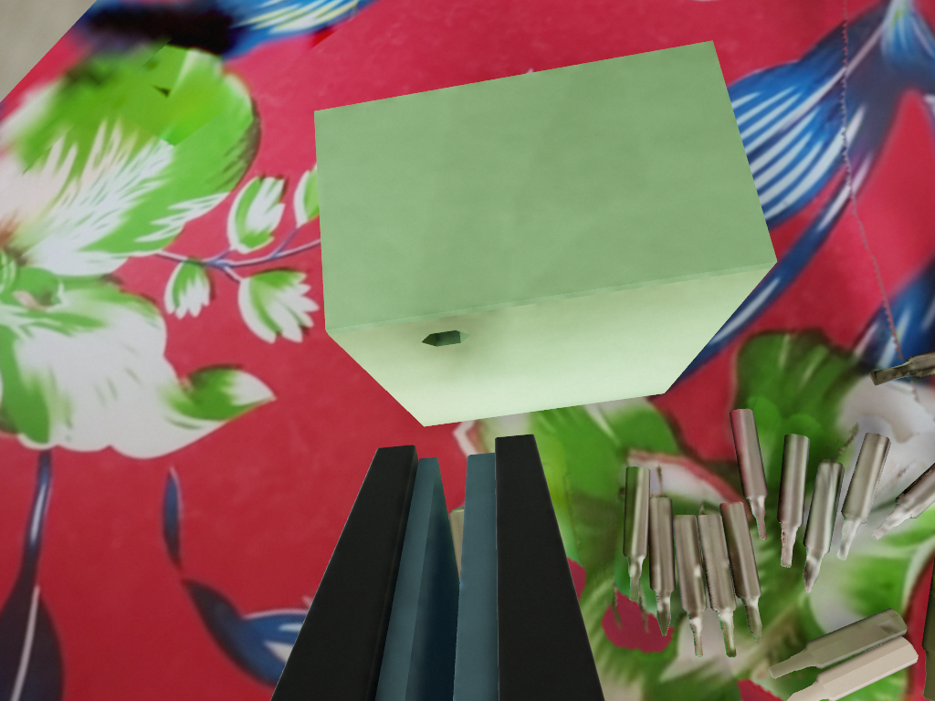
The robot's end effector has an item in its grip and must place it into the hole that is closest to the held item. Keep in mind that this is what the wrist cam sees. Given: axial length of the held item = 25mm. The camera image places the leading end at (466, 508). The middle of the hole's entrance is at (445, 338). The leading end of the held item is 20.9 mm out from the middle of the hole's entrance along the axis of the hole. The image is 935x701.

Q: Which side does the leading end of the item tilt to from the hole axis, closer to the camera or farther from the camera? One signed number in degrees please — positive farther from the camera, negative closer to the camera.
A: -14
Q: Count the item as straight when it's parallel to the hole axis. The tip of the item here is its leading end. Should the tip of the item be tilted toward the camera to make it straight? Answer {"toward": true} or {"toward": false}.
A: {"toward": false}
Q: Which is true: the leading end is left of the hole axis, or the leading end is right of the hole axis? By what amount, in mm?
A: right, 0.2 mm
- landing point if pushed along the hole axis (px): (448, 349)
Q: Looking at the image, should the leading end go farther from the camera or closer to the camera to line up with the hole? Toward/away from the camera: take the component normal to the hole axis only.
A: closer
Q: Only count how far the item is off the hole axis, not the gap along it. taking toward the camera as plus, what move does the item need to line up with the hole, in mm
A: +4.4 mm
